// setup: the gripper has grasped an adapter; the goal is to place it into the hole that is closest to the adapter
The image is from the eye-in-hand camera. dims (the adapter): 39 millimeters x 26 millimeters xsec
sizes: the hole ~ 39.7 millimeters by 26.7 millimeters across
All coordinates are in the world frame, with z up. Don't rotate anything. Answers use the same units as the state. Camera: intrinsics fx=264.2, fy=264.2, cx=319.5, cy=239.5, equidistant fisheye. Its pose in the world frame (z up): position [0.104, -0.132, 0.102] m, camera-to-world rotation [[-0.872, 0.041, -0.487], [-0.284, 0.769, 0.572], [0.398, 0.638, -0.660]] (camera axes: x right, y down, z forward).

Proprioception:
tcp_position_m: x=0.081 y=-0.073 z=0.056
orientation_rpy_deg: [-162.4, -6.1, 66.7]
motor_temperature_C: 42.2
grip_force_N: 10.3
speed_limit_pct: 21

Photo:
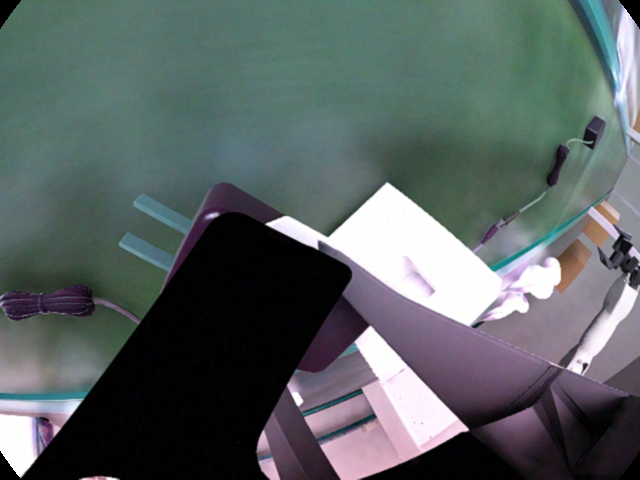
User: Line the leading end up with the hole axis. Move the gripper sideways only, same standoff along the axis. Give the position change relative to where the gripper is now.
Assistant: x=-0.008 y=-0.011 z=-0.011
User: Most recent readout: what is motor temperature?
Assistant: 42.2 C
